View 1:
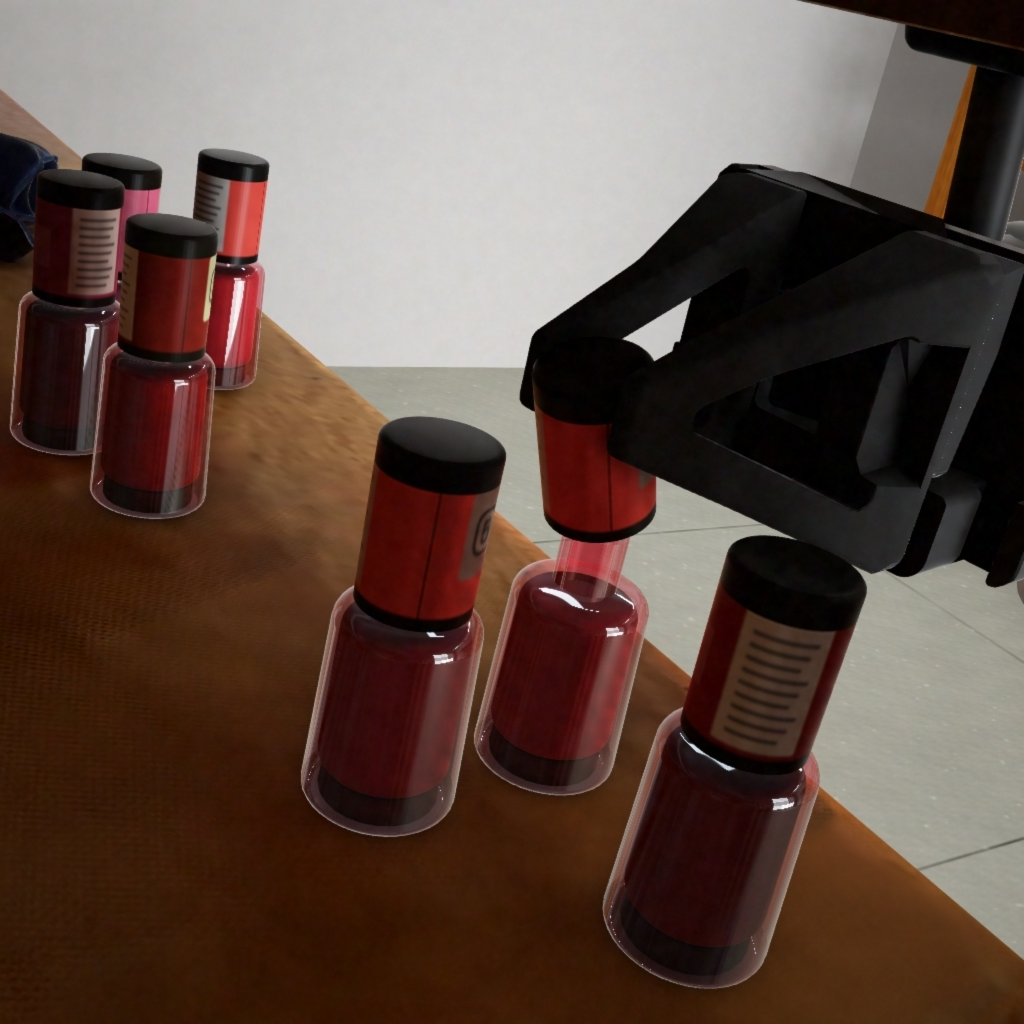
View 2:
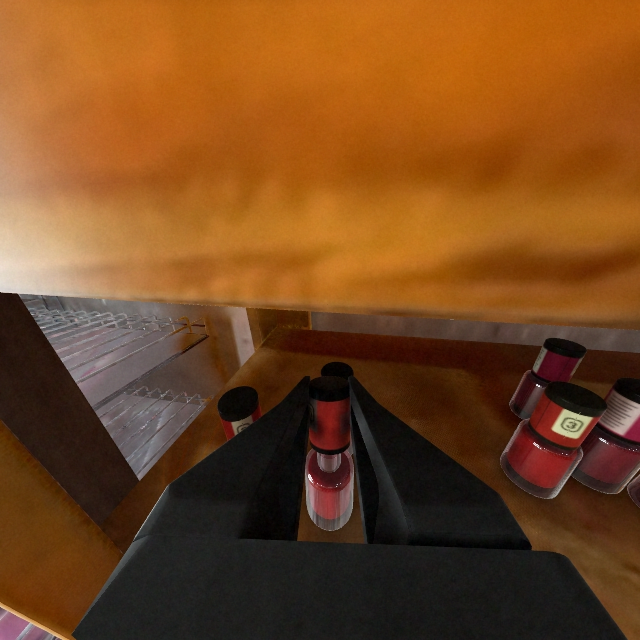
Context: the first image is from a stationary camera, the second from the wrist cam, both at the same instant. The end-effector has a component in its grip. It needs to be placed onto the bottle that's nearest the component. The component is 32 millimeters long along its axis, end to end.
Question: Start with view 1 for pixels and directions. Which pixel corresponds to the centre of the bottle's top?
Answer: [597, 529]

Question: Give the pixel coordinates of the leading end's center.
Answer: [599, 507]

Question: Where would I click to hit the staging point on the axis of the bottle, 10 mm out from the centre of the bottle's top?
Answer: [609, 482]

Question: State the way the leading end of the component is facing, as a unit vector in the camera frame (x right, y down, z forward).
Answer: [0.08, 0.79, 0.60]

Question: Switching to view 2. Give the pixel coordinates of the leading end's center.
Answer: [329, 440]

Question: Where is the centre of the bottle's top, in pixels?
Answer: [328, 446]

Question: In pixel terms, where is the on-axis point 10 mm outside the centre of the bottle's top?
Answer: [328, 434]

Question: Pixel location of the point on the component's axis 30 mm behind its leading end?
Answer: [329, 385]

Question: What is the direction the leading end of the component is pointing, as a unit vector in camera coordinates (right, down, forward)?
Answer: [0.01, 1.00, 0.06]

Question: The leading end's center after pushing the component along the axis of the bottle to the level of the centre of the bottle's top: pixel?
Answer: [329, 446]

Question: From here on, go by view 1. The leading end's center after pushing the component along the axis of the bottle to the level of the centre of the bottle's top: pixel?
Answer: [594, 528]

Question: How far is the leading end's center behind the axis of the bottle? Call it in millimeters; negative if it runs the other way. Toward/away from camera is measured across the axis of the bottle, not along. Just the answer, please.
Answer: 0

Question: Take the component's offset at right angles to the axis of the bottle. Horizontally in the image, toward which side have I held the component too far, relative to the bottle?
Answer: The left.

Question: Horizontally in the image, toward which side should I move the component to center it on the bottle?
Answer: The right.

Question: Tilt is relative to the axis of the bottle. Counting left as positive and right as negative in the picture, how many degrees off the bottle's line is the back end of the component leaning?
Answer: 13°

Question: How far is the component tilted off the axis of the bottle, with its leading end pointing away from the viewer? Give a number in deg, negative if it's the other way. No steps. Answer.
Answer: 16

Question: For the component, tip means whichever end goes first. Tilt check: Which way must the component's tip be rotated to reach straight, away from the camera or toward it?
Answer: The tip must be rotated 16° toward the camera.
